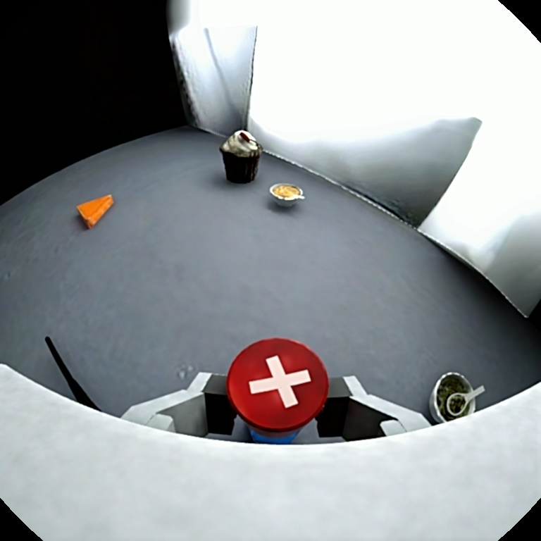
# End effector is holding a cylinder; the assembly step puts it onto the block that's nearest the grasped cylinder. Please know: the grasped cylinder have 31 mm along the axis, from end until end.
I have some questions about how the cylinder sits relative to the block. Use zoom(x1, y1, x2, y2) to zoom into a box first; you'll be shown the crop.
zoom(220, 340, 360, 480)
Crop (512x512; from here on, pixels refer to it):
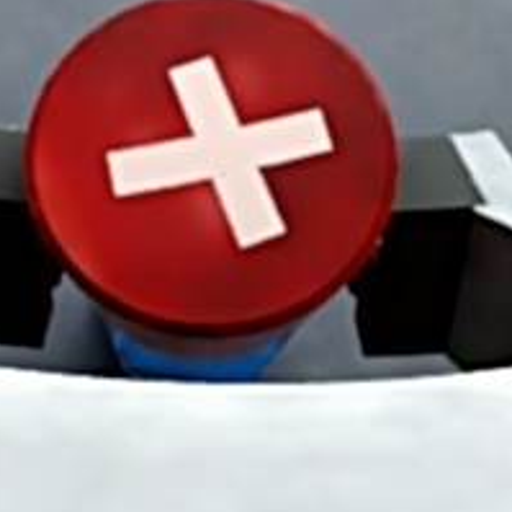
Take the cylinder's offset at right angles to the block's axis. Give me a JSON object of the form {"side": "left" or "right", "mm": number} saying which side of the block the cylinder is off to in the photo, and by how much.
{"side": "left", "mm": 2.2}
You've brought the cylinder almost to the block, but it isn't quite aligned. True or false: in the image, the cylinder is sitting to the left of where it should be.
True
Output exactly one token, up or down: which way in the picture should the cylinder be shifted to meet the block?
down
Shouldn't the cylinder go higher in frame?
No
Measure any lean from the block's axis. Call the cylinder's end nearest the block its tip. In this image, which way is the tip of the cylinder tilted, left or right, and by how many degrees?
Right, 4 degrees
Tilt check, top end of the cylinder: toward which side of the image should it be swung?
Right
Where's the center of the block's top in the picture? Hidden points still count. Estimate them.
[205, 284]
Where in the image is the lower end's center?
[205, 228]
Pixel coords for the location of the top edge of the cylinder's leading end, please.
[204, 103]
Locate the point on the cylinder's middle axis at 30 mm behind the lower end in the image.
[211, 153]
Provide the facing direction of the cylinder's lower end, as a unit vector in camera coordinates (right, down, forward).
[0.00, 0.68, 0.73]
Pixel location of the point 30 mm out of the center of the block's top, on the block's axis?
[227, 248]
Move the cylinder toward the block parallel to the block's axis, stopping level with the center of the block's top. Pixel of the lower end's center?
[188, 267]
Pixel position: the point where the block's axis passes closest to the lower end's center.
[226, 250]
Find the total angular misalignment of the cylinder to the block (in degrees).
4°
